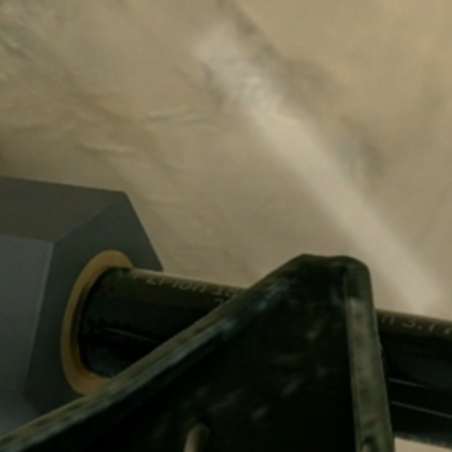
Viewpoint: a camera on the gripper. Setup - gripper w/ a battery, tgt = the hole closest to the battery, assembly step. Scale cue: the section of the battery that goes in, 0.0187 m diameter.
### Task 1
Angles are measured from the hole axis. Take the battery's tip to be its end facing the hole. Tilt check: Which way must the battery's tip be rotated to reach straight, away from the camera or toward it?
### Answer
The tip must be rotated 3° away from the camera.
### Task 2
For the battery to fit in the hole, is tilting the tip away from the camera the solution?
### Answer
Yes
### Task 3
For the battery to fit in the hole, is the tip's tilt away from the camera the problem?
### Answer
No
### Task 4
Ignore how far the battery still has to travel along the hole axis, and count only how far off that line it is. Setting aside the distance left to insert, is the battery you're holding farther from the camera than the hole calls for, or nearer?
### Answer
Nearer
